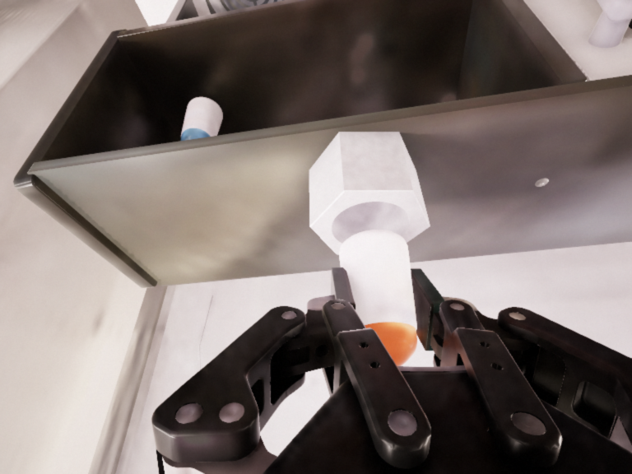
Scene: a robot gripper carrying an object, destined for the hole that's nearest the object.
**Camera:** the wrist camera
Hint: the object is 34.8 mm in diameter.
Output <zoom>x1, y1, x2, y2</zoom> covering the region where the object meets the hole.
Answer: <zoom>240, 150, 460, 370</zoom>
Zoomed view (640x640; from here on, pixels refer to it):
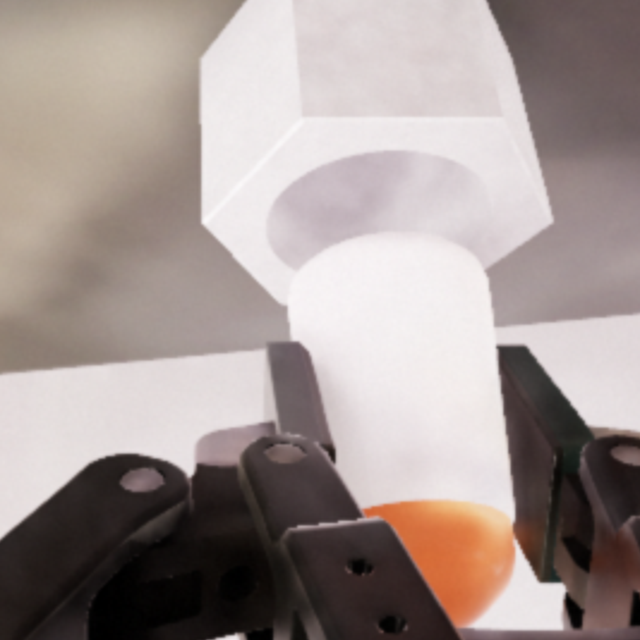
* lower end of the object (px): (384, 280)
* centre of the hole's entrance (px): (378, 224)
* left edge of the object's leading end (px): (291, 291)
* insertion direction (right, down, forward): [-0.01, -0.82, 0.58]
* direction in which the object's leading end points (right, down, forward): [-0.01, -0.83, 0.56]
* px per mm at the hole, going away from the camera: 3.3
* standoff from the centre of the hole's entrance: 7.4 mm
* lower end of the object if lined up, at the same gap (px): (382, 258)
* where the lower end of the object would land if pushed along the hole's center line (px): (380, 246)
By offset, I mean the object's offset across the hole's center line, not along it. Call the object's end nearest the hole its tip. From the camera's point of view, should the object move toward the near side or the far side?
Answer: Toward the near side.
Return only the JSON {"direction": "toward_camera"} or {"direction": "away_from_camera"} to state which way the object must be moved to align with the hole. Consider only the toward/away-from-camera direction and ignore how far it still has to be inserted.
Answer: {"direction": "toward_camera"}
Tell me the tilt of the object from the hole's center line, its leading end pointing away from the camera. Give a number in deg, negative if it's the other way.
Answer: -1
